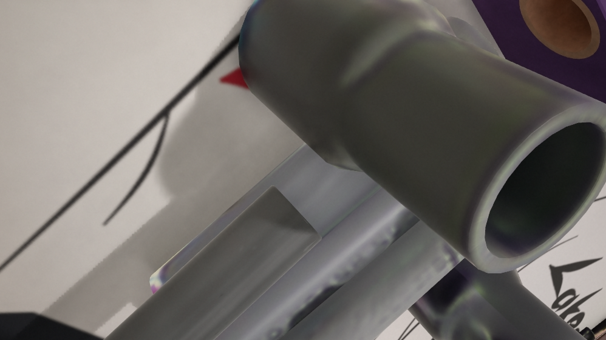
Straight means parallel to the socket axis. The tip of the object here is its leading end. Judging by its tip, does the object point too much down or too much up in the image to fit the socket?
up
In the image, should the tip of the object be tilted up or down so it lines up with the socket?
down
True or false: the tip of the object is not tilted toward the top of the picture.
False
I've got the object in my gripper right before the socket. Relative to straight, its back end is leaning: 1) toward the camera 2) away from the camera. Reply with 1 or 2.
1
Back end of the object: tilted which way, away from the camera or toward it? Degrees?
Toward the camera, 2°
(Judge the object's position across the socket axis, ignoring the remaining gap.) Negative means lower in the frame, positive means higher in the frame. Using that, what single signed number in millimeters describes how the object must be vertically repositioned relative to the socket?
-7.0 mm
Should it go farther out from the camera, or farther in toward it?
Farther in toward the camera, 2.8 mm.
